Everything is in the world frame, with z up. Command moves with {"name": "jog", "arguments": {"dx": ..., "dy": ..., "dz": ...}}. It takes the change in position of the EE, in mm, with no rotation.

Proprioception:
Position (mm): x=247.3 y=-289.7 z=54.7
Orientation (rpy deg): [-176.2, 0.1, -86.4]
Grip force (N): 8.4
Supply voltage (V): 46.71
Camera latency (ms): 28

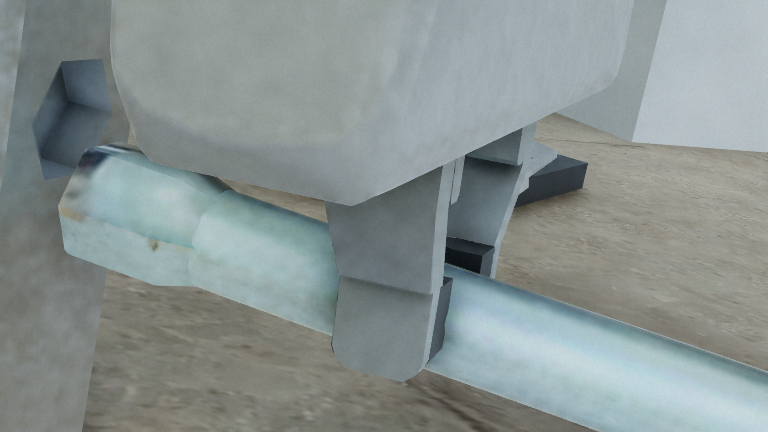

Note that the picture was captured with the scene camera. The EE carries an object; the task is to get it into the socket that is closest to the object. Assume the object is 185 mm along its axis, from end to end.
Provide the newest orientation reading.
[-176.2, 0.1, -86.4]
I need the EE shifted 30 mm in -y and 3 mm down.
{"name": "jog", "arguments": {"dx": 0.0, "dy": -30.0, "dz": -3.0}}
